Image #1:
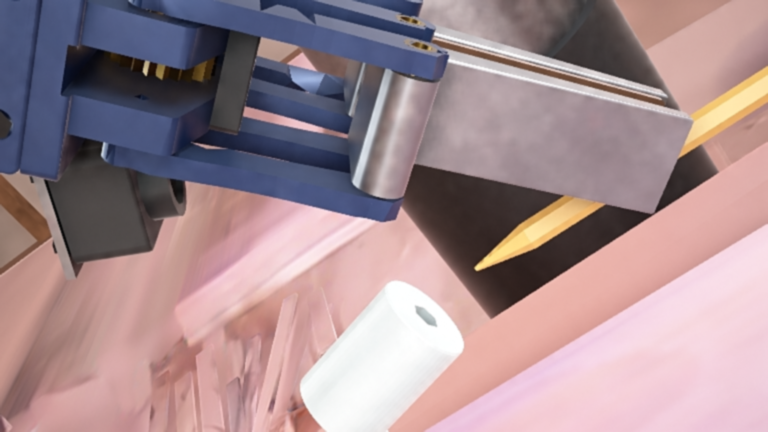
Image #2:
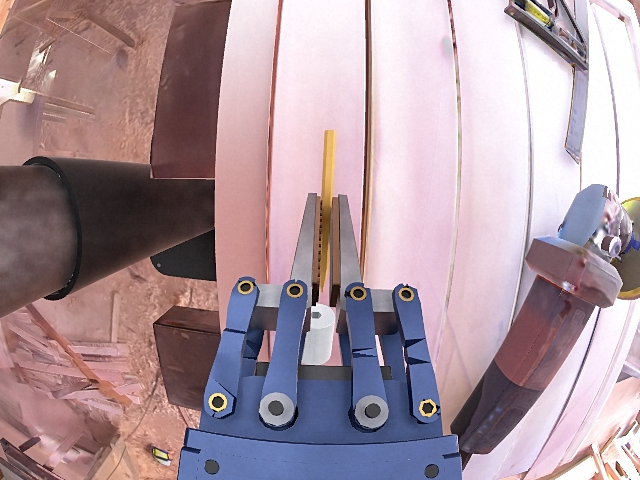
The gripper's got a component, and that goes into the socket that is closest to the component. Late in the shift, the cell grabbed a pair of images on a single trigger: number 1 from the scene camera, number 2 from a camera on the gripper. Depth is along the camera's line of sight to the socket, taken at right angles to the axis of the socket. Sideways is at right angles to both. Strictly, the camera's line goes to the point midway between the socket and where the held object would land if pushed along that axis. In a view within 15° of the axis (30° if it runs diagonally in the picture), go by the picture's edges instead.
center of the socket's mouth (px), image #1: (426, 316)
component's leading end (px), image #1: (475, 269)
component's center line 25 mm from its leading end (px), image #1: (570, 209)
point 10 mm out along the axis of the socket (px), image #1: (453, 286)
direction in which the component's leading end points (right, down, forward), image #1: [-0.82, 0.54, 0.20]
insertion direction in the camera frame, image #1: [-0.63, 0.72, 0.30]
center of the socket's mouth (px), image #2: (315, 315)
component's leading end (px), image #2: (322, 292)
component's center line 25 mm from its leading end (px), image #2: (324, 249)
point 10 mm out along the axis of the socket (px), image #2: (316, 302)
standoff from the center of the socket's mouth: 17 mm
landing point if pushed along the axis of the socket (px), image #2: (320, 315)
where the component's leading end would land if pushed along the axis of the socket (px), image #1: (426, 321)

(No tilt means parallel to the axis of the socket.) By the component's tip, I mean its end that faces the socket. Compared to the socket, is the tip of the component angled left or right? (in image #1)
Left.

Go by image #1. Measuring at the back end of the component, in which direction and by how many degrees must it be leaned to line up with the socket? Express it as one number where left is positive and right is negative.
+14°

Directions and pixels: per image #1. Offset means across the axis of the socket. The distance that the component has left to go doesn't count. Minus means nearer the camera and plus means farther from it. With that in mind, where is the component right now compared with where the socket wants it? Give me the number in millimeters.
-3 mm

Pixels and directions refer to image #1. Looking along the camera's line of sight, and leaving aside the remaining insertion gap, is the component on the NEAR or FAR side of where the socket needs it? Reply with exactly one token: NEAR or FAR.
NEAR

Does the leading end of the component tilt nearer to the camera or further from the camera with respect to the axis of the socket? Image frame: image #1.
nearer

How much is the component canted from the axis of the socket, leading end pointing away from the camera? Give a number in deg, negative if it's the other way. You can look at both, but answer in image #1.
-7
